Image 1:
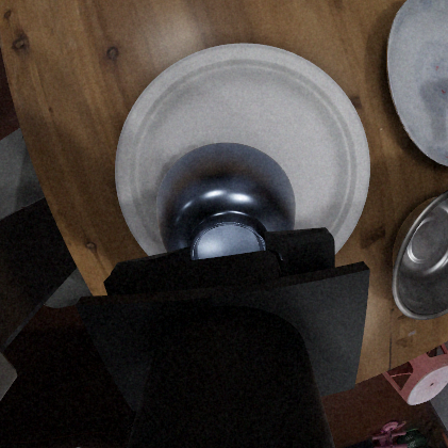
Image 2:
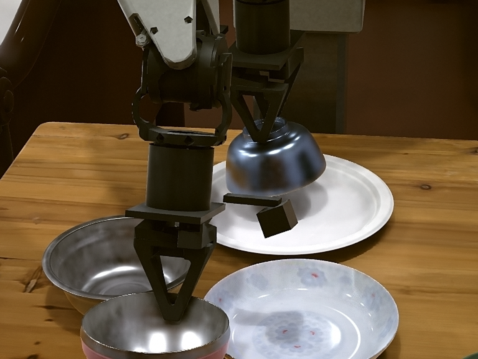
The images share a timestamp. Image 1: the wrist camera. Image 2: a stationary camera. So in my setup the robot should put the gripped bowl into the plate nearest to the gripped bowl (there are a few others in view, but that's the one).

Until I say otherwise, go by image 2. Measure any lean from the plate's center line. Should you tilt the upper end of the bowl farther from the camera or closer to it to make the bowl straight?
closer
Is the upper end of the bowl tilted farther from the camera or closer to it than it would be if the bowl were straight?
farther
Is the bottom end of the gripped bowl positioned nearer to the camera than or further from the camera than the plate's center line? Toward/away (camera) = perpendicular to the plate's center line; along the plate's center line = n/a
further
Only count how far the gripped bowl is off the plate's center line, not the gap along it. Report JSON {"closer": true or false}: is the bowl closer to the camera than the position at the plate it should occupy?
{"closer": false}
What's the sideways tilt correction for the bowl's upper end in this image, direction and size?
Right, 12°
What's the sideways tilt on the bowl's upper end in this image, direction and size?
Left, 12°
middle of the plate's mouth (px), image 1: [246, 179]
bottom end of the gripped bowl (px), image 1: [226, 209]
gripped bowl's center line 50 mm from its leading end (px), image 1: [228, 245]
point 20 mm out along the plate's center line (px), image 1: [247, 184]
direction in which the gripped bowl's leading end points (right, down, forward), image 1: [-0.03, -0.44, 0.90]
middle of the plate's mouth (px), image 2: [286, 198]
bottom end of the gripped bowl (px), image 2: [276, 174]
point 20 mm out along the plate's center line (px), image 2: [286, 182]
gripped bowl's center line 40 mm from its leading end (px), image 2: [268, 142]
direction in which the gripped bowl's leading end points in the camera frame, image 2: [0.22, 0.89, 0.40]
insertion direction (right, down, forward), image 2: [0.02, 0.88, 0.47]
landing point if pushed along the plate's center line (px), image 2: [276, 187]
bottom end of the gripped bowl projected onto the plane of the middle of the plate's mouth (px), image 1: [226, 203]
